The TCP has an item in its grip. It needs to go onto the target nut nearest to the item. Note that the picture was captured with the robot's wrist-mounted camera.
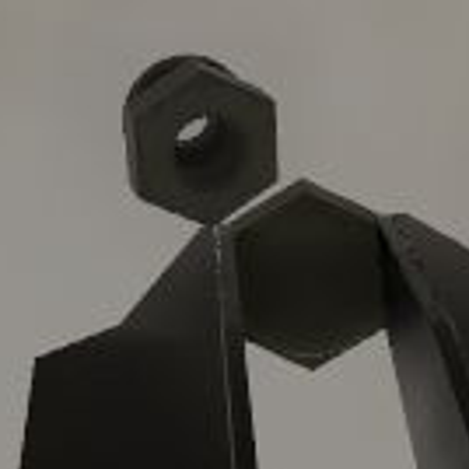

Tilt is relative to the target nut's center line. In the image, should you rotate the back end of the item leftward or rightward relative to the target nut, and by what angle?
Rightward, 13°
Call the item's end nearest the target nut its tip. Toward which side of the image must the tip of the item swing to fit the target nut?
Left
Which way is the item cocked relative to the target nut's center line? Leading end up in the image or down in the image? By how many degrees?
1° up
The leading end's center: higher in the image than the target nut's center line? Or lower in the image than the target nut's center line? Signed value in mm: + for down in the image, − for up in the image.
0.2
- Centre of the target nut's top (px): (209, 152)
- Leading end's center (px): (304, 263)
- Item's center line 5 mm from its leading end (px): (310, 287)
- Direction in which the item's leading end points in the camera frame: [0.00, -0.30, 0.96]
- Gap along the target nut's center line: 30.5 mm
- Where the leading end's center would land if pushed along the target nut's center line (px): (209, 154)
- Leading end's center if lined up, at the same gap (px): (305, 260)
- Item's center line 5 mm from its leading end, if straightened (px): (324, 286)
